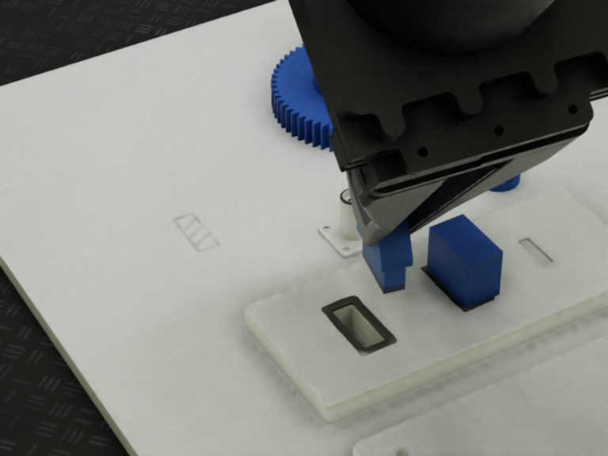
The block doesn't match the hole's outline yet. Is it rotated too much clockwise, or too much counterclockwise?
It's rotated too much clockwise.
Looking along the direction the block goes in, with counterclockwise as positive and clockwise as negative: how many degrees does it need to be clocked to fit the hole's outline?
12°
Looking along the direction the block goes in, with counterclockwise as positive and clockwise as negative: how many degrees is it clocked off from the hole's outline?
-12°
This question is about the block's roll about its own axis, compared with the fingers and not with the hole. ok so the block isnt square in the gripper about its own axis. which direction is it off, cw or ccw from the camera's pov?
cw
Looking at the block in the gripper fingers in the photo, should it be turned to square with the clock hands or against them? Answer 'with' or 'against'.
against
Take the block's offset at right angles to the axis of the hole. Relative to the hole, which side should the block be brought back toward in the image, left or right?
Left
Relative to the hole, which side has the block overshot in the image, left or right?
Right
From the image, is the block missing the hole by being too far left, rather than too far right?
No
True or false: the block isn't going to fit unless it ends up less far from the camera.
True
